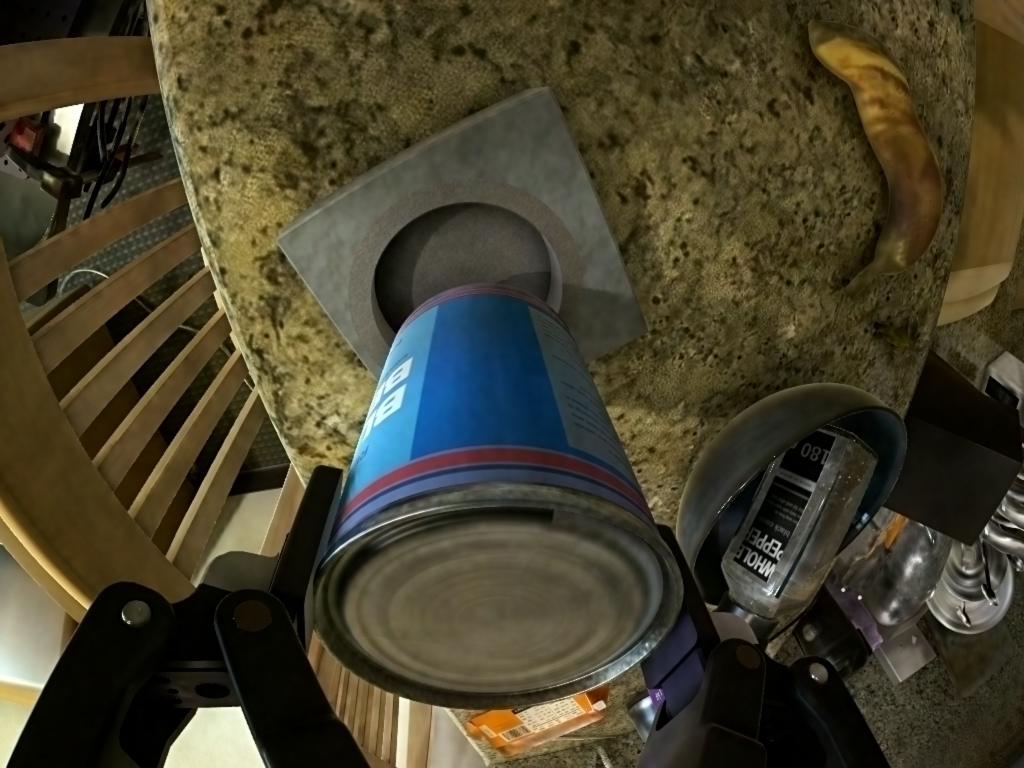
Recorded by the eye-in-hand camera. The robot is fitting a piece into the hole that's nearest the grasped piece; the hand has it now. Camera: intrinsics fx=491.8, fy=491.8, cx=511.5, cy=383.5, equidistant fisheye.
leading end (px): [484, 372]
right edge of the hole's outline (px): [561, 274]
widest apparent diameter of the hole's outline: 192 px
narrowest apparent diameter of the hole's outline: 176 px
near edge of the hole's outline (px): [445, 205]
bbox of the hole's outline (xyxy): [371, 202, 561, 380]
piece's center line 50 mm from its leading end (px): [487, 450]
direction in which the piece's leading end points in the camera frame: [-0.07, -0.47, 0.88]
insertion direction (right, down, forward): [-0.18, -0.53, 0.83]
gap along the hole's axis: 15.2 mm
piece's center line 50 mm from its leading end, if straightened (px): [506, 458]
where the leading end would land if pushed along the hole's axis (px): [479, 353]
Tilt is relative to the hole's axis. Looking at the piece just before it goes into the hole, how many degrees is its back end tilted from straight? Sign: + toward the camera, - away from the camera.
+5.4°
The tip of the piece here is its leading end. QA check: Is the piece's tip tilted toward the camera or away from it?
The tip is tilted 5.4° away from the camera.
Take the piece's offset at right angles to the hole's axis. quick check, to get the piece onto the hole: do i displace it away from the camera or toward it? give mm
toward the camera, 25.2 mm
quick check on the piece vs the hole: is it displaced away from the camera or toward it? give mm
away from the camera, 25.2 mm
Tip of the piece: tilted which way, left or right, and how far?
5.3° to the right
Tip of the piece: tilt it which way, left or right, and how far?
5.3° to the left
